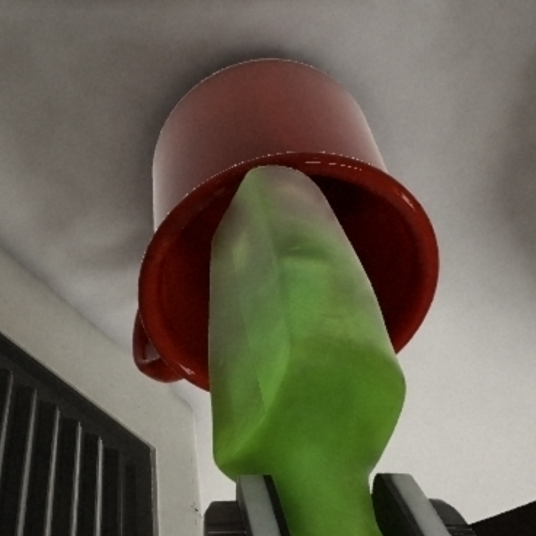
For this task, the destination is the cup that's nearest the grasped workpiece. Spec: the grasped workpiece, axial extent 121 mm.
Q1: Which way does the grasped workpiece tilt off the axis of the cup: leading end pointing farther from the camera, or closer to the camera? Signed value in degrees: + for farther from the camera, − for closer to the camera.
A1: 1

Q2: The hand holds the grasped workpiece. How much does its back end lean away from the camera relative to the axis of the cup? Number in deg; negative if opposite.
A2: -1

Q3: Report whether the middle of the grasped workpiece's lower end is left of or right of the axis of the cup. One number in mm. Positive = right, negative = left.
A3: -1.6

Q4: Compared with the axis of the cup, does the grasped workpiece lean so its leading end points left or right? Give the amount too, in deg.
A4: 0 degrees

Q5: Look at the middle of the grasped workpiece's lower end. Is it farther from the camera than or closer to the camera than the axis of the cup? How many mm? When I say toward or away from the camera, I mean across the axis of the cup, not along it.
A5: 34.6 mm closer

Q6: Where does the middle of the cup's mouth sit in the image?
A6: [288, 298]

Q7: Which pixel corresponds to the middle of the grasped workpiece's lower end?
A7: [266, 219]

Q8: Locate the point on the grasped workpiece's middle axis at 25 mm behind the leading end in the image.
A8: [276, 274]

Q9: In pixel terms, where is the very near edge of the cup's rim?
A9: [263, 177]

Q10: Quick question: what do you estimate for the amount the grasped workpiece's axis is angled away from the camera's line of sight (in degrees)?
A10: 32

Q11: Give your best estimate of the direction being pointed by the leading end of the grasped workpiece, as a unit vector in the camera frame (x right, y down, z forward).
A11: [-0.05, -0.73, 0.68]

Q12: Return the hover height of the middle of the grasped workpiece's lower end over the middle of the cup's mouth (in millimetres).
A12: 8.8

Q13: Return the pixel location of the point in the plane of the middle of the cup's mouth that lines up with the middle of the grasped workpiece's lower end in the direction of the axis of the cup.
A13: [262, 202]

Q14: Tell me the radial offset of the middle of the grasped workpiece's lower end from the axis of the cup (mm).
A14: 34.6
